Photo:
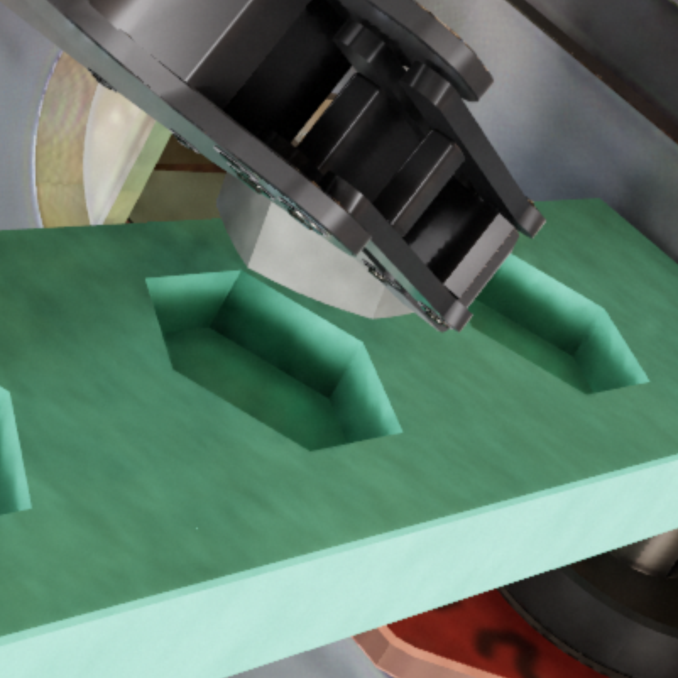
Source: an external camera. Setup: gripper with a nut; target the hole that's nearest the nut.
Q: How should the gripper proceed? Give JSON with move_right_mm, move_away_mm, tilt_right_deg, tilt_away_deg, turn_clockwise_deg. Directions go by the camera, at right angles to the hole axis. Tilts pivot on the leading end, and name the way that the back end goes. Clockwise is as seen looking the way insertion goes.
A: {"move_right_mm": 0.0, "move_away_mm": -13.5, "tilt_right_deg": 9, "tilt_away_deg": 0, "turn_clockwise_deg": 0}
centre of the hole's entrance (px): (273, 355)
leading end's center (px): (331, 256)
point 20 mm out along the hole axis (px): (337, 246)
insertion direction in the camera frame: [-0.46, 0.81, 0.37]
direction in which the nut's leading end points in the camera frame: [-0.32, 0.87, 0.37]
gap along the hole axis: 12.2 mm
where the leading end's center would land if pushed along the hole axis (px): (294, 319)
